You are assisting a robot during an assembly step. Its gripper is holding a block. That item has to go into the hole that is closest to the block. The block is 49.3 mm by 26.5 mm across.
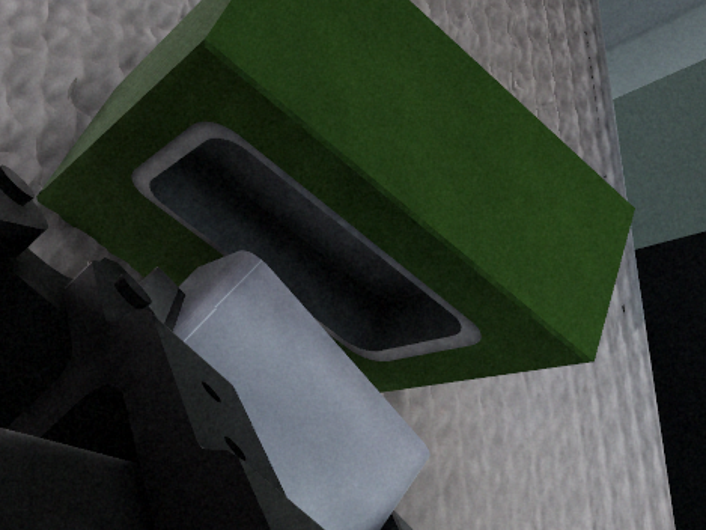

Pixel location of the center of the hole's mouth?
(301, 257)
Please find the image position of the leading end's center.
(308, 361)
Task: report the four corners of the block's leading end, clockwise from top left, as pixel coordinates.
(189, 270), (250, 246), (439, 460), (355, 455)
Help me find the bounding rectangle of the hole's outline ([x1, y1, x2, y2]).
[140, 129, 473, 354]
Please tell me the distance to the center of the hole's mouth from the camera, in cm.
14.8 cm
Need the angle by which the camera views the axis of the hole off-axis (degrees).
62 degrees
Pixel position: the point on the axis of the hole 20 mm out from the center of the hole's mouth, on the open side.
(250, 358)
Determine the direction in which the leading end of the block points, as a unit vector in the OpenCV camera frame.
[0.61, -0.63, 0.49]
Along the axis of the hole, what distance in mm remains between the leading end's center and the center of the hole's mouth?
9.1 mm
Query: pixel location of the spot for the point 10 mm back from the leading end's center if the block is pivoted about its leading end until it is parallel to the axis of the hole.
(285, 410)
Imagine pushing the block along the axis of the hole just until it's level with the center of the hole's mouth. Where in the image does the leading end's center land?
(327, 318)
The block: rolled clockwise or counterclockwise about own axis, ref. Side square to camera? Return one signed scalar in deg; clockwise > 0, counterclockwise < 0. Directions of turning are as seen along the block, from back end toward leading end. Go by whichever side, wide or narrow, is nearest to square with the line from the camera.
20
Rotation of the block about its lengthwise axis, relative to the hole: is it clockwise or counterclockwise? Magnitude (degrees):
Counterclockwise, 1 degree
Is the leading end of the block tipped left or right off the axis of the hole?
Right
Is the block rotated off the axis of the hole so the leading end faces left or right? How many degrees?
Right, 14 degrees
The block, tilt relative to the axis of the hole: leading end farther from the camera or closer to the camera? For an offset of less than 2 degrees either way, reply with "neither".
neither
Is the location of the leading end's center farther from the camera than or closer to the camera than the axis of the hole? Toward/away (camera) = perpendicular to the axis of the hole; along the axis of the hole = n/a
Farther
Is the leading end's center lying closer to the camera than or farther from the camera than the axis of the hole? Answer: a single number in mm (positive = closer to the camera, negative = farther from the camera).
-17.4
